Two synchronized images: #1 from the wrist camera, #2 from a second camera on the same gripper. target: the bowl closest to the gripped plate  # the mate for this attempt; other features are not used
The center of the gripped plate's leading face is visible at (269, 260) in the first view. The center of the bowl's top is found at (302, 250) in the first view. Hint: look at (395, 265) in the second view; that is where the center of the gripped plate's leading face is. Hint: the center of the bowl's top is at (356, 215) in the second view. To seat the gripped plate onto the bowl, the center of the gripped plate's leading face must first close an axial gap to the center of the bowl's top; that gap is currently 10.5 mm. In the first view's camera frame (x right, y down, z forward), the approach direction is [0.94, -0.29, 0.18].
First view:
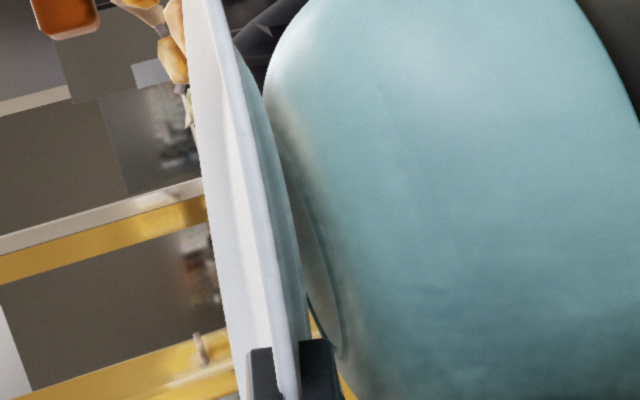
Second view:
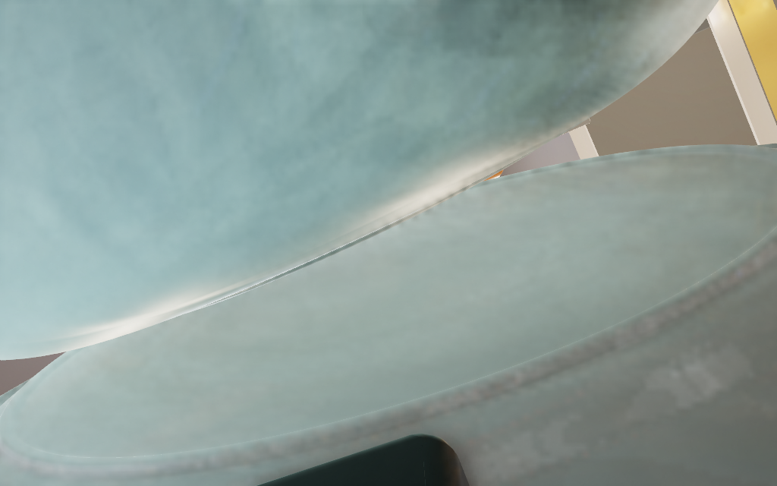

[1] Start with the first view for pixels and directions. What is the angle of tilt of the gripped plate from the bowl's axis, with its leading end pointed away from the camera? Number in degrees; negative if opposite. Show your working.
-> If it were straight, the gripped plate would be seen about 85° from end-on
It's seen about 83° from end-on
Its rear end leans 85 - 83 = 2° nearer to the camera, so its leading end points further from the camera
Final answer: +2
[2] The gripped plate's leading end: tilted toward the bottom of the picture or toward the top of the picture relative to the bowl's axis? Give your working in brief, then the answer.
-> Leading end at (269, 260)
10 mm back along its center line: (239, 266)
If it were straight, that would be at (240, 270)
The difference has a component of 4.2 px toward the top of the picture
At about 3.13 px/mm, that's 4.2 / 3.13 = 1.3 mm
Its rear end leans asin(1.3 / 10) = 7° that way, so its leading end points toward the bottom of the picture
Final answer: down
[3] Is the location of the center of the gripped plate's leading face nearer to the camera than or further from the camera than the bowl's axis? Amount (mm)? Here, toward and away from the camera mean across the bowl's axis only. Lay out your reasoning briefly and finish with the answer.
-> The first view: leading end at (269, 260), bowl at (302, 250)
The second view: leading end at (395, 265), bowl at (356, 215)
Let g be the gap along the axis, d the offset away from the first view's camera, and s the offset downward in the first view
s ≈ 0.0 mm
In the first view it looks 10.9 mm out along the axis: 0.99 g + 0.14 d = 10.9
In the second view it looks 2.2 mm across the axis (right is positive): 0.54 d + 0.84 s = 2.2
Solving: g = 10.4 mm, d = 4.1 mm
Final answer: 4.1 mm further
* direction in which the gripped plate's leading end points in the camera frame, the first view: [0.97, -0.16, 0.20]
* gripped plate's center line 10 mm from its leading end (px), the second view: (413, 322)
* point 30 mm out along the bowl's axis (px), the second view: (435, 383)
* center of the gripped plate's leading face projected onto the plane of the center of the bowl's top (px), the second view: (368, 207)
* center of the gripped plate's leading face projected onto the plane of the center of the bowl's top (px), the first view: (300, 250)
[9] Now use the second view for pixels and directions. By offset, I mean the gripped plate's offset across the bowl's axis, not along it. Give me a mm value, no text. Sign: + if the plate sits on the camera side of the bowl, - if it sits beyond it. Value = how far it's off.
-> -3.5
